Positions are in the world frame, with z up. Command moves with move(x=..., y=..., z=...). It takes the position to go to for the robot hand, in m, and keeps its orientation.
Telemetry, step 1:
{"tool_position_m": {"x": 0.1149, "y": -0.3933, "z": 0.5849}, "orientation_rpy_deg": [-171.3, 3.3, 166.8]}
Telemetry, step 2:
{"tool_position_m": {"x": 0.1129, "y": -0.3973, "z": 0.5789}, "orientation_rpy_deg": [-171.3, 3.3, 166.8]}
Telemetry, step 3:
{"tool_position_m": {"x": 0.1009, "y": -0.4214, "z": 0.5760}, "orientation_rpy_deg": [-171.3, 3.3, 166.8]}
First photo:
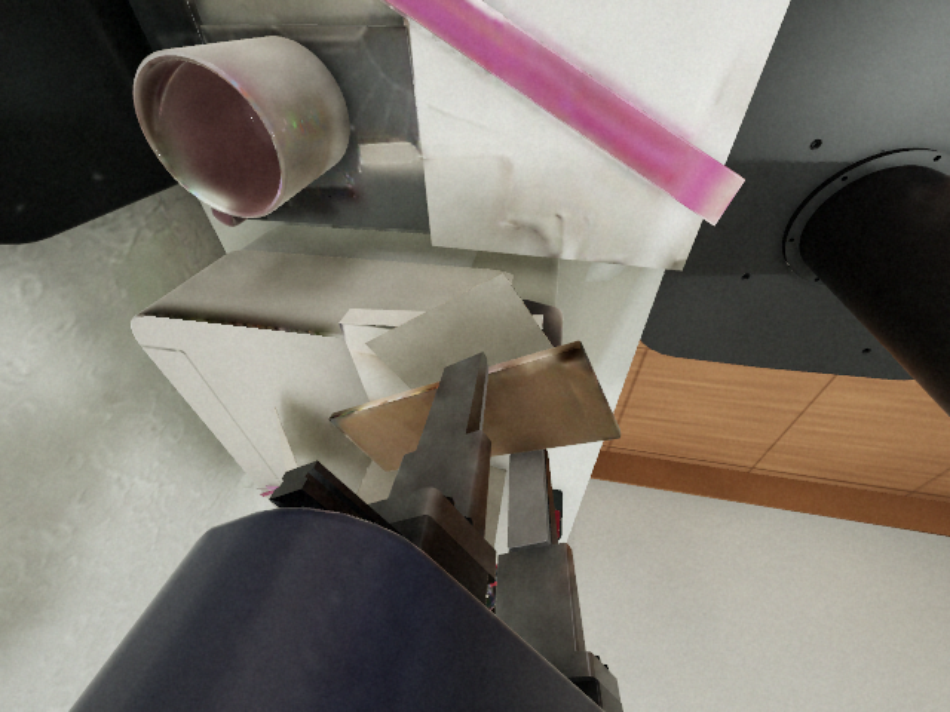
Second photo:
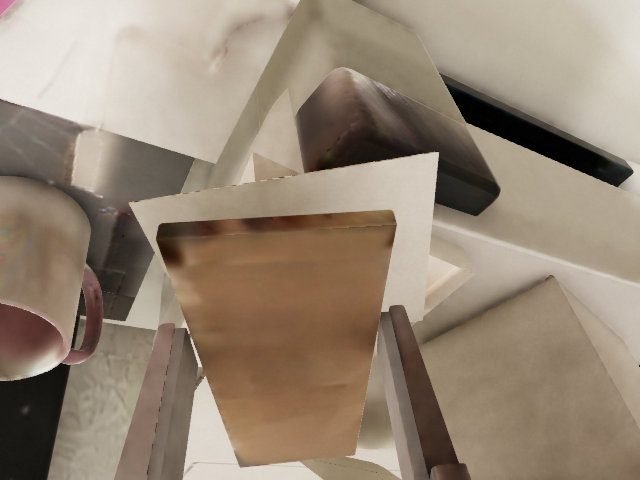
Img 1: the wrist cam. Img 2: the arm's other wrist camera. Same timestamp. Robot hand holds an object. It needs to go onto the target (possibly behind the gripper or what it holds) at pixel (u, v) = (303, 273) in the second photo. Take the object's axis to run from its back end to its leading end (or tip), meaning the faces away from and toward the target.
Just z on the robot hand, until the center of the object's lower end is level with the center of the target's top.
move(x=0.1009, y=-0.4214, z=0.5331)

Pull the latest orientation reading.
[-171.3, 3.3, 166.8]

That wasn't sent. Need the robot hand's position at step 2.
{"x": 0.1129, "y": -0.3973, "z": 0.5789}
